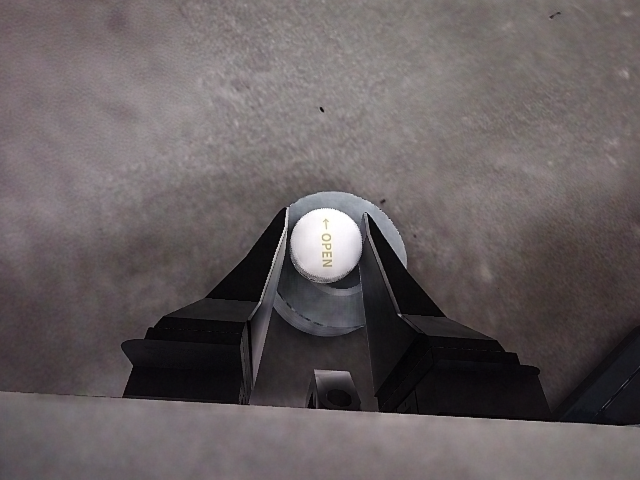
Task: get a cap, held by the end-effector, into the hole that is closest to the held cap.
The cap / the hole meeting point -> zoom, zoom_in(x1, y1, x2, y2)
zoom_in(230, 170, 410, 350)
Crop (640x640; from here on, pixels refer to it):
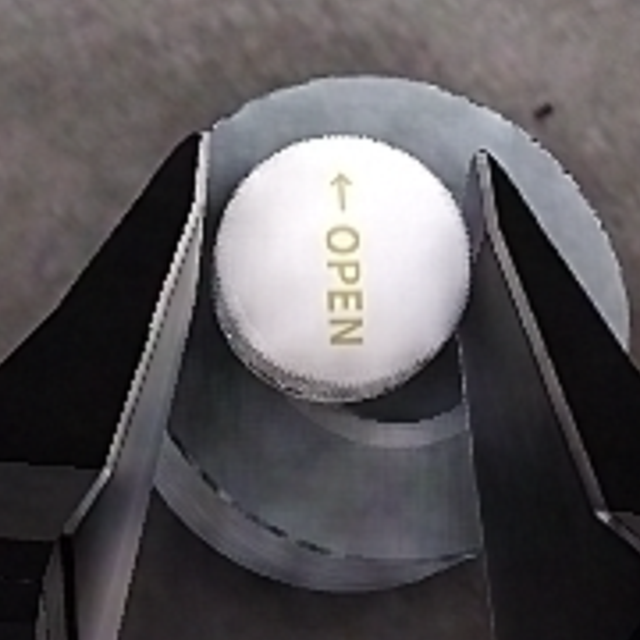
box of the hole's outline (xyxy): [268, 190, 506, 423]
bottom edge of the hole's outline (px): [391, 423]
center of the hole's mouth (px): [389, 303]
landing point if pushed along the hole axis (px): [323, 297]
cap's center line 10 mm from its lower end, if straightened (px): [348, 256]
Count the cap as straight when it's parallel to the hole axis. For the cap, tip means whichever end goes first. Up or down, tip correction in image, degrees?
Down 8°
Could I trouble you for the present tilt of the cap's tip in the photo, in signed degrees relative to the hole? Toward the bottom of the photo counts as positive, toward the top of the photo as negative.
-8°
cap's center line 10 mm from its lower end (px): [341, 267]
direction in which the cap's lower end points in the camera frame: [-0.10, 0.22, 0.97]
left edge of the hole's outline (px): [268, 295]
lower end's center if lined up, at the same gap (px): [400, 289]
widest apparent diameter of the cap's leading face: 239 px
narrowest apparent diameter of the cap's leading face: 232 px
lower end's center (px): [332, 283]
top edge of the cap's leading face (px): [333, 168]
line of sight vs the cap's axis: 13 degrees
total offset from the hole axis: 8.8 mm
